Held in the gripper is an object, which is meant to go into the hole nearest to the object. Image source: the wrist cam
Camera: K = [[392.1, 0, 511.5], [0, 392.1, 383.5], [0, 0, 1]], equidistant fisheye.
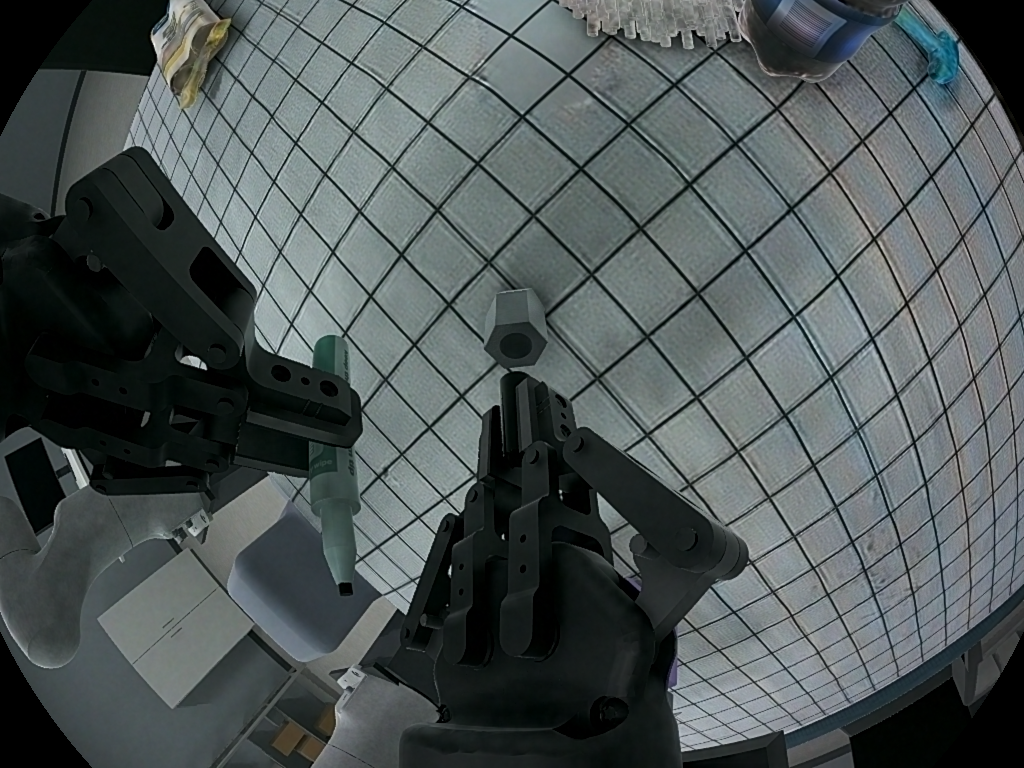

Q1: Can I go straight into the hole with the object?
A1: No. Move the object 2.3 mm to the near side. Then guide it straight in.

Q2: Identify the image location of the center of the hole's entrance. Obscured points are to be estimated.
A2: (515, 346)

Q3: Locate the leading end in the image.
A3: (516, 383)

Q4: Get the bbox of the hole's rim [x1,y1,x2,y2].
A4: [499, 332, 532, 358]

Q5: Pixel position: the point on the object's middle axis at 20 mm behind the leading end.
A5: (518, 416)

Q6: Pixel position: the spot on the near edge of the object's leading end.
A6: (515, 370)

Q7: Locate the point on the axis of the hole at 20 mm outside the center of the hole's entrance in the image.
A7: (516, 372)

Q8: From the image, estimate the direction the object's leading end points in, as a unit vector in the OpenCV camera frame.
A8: [-0.04, -0.69, 0.72]

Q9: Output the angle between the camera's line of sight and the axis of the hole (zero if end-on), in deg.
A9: 38

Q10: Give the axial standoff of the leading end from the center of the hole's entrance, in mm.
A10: 24.8

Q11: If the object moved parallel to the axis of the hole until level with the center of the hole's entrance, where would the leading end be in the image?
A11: (515, 349)

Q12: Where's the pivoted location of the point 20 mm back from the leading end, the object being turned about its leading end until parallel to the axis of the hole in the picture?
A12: (517, 416)
